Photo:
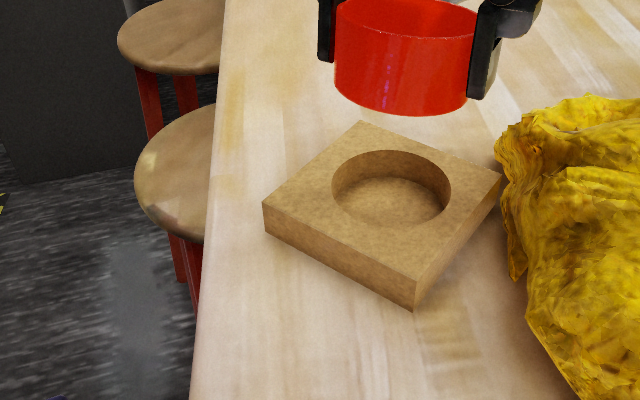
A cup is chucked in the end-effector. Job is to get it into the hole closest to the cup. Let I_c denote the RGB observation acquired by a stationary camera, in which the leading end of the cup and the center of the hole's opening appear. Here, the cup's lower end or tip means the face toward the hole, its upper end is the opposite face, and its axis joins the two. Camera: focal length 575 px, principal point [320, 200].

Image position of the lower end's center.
[400, 89]
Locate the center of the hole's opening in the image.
[390, 185]
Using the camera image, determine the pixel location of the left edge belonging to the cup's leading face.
[333, 81]
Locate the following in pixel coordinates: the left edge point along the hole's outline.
[331, 181]
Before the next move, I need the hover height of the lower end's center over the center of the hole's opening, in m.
0.060
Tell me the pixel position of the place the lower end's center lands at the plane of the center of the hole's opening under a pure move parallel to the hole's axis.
[392, 190]
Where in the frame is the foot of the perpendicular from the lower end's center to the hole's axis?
[398, 84]
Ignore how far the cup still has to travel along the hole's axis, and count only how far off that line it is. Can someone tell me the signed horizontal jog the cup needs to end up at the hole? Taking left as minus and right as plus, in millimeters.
-1 mm
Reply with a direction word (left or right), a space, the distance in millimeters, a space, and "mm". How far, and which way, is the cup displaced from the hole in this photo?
right 1 mm
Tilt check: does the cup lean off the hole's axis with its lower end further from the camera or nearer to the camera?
nearer
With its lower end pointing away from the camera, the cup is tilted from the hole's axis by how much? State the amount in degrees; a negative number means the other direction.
-9
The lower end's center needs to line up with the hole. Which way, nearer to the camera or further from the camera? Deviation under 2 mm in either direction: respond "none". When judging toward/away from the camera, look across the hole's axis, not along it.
further
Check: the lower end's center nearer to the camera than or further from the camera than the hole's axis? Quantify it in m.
0.004 m nearer
